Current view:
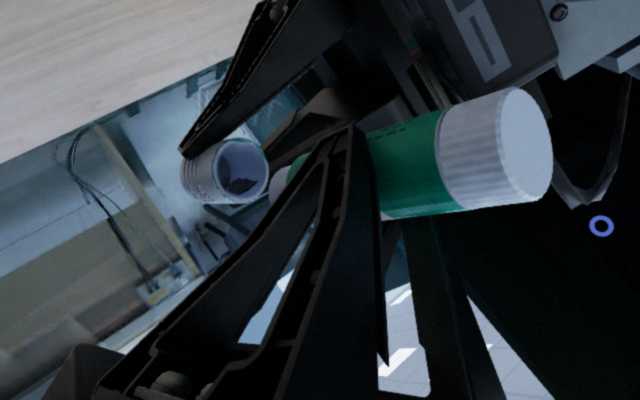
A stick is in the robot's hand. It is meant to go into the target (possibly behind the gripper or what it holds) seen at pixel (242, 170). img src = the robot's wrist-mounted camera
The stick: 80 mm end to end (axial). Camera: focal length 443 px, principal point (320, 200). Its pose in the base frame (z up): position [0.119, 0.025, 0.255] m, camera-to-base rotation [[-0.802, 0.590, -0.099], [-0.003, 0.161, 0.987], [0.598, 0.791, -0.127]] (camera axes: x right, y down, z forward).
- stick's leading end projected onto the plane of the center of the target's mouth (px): (252, 196)
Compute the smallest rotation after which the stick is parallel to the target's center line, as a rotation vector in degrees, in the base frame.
[-5, 4, 2]
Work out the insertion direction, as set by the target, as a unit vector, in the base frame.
[0.45, 0.75, -0.48]
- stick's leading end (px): (293, 195)
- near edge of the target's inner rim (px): (216, 171)
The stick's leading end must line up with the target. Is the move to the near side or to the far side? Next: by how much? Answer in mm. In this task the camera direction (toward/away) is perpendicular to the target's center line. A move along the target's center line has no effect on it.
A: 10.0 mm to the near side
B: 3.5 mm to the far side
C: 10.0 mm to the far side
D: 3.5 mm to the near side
D
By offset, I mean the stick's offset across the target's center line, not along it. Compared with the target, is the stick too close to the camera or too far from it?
Too far
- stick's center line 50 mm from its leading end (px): (411, 169)
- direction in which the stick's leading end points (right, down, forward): [-0.64, 0.13, 0.76]
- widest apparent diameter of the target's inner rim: 57 px
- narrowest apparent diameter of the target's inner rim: 49 px
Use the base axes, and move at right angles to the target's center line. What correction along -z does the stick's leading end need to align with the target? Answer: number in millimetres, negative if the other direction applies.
9.3
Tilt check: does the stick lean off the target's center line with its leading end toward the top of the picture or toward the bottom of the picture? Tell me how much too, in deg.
down, 7°
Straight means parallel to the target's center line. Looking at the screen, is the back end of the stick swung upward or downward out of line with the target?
upward
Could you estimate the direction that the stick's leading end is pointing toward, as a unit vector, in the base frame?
[0.51, 0.77, -0.38]
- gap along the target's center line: 25.7 mm
